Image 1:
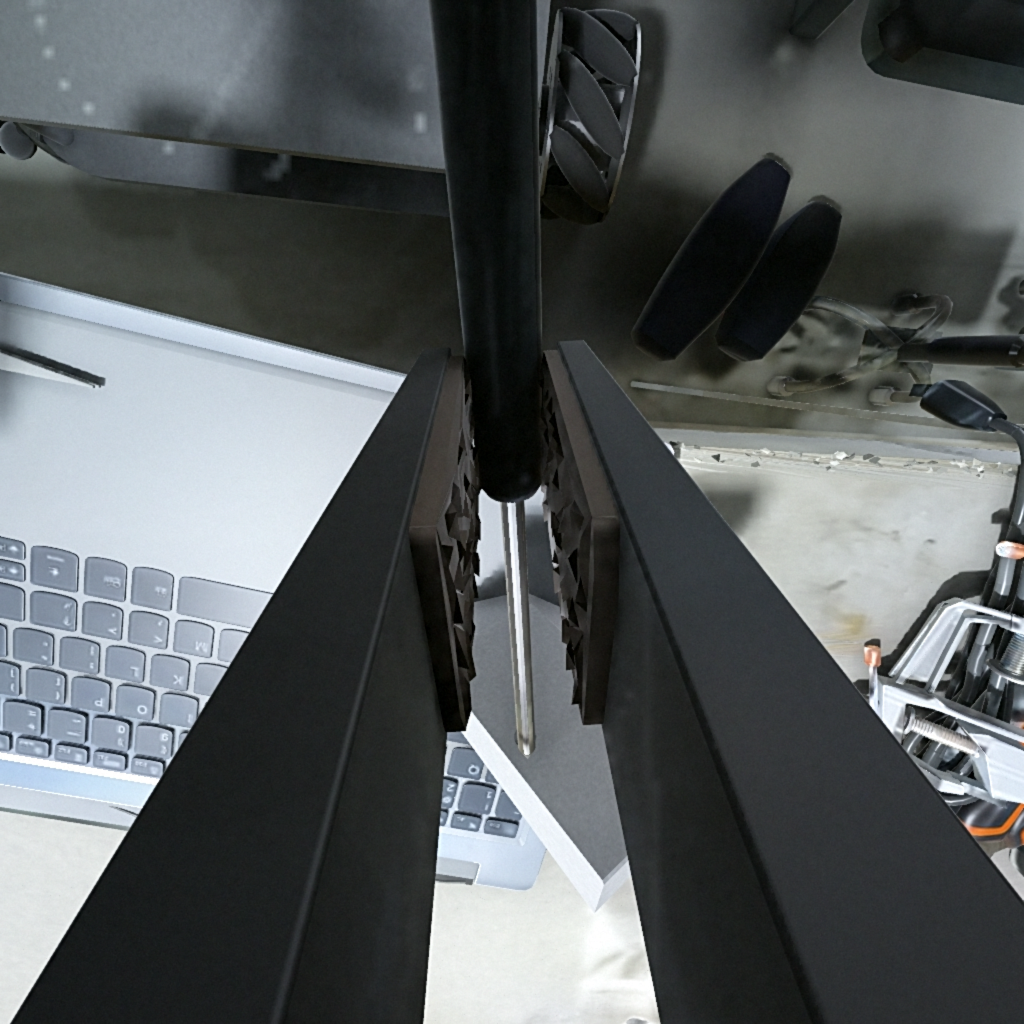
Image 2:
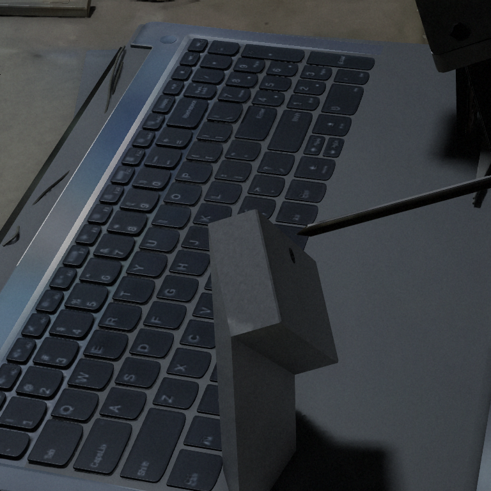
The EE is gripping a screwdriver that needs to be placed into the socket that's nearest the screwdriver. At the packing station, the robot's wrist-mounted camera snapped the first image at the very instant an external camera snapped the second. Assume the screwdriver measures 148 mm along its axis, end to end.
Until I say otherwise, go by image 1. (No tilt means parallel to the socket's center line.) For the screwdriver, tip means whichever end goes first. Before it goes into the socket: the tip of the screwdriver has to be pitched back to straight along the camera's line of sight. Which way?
Away from the lens

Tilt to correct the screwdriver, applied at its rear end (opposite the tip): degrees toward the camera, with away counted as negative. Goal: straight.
4.7°

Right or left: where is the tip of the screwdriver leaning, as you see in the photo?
right

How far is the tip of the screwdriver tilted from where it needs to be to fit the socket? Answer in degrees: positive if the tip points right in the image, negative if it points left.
+5.1°

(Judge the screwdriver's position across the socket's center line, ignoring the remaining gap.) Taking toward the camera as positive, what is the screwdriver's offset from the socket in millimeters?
8 mm

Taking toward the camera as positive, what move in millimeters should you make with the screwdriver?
-8 mm

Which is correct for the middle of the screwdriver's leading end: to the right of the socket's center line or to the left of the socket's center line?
Right

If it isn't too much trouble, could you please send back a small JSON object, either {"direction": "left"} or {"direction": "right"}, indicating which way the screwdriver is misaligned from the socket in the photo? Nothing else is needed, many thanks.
{"direction": "right"}
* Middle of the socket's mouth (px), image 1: x=525, y=738
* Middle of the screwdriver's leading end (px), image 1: x=527, y=759
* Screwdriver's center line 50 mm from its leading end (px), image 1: x=518, y=597
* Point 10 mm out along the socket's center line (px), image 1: x=526, y=715
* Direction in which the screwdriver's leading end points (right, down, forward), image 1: [0.05, 0.86, 0.50]
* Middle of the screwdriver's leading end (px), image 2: x=295, y=234
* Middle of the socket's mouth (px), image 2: x=291, y=255
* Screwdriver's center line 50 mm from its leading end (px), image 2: x=437, y=196
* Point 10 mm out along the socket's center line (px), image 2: x=319, y=246
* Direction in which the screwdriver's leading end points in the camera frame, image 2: [-0.96, 0.26, 0.13]
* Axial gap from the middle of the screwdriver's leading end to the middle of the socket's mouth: 0.4 cm
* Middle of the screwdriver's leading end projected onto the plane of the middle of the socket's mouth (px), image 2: x=283, y=238
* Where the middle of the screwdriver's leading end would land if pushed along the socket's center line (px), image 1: x=527, y=768
